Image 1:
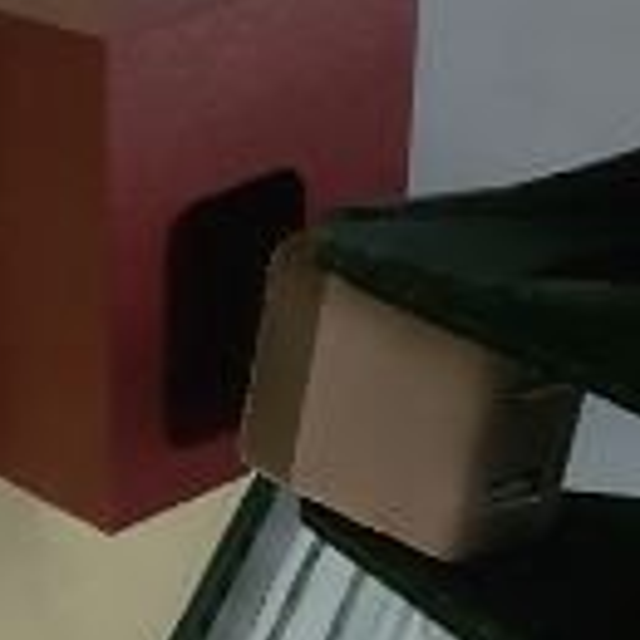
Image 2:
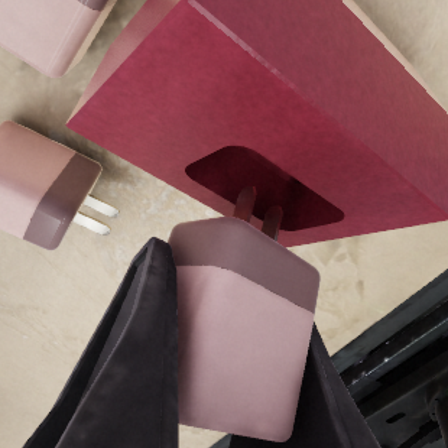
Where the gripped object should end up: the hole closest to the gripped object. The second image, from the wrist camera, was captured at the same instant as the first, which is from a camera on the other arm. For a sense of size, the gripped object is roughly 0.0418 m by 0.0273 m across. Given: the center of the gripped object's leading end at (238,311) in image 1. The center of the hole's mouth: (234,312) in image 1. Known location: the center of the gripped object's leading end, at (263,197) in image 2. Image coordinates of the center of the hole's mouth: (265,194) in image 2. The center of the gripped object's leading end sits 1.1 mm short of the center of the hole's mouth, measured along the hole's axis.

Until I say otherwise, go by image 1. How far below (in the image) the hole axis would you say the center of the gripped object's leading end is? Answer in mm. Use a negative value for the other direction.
-0.3
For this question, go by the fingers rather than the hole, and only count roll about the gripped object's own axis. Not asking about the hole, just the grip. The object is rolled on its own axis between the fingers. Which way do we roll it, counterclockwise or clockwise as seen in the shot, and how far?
Counterclockwise, 10°
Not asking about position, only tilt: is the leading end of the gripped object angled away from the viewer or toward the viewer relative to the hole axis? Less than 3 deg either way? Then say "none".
none
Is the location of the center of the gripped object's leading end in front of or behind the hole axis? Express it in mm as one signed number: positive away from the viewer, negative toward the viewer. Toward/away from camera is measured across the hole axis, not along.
-0.3
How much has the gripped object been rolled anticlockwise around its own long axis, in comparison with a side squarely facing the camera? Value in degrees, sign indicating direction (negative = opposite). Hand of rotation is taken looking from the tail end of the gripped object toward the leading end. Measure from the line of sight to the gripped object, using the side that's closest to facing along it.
25
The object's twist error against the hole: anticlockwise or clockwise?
The twist error is clockwise.
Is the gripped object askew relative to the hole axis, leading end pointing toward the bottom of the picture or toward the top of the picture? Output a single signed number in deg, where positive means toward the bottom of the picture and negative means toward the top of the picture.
-1
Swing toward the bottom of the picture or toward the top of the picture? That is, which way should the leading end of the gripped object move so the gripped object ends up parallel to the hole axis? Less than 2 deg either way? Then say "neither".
neither
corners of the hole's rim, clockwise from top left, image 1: (164,212), (307,158), (298,402), (164,460)
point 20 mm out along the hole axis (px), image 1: (321,345)
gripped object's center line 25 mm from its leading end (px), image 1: (347,358)
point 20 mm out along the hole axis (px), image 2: (248,256)
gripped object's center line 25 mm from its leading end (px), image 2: (243,276)
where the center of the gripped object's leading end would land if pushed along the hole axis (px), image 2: (263,194)
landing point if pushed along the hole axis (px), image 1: (234,309)
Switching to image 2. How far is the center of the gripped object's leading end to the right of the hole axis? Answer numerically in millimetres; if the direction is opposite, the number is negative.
-0.4
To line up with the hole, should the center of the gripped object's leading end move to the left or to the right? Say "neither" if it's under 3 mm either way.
neither
